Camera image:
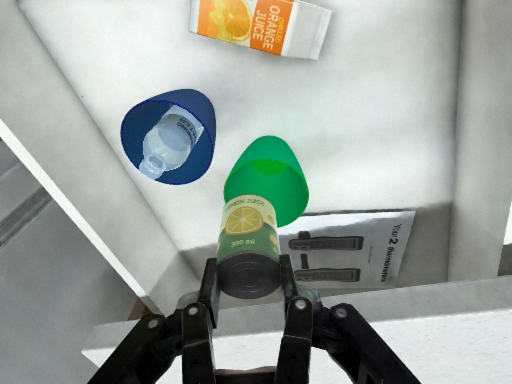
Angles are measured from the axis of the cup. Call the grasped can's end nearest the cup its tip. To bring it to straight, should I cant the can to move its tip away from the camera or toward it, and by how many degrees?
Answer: Tip toward the camera, 2°
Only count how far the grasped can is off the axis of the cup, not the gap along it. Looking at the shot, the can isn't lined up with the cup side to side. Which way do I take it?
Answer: Right
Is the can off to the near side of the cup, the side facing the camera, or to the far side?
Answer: near
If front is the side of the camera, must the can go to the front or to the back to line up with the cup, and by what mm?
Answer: To the back, 8 mm.
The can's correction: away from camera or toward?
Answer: Away from the camera.
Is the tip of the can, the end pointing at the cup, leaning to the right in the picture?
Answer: No
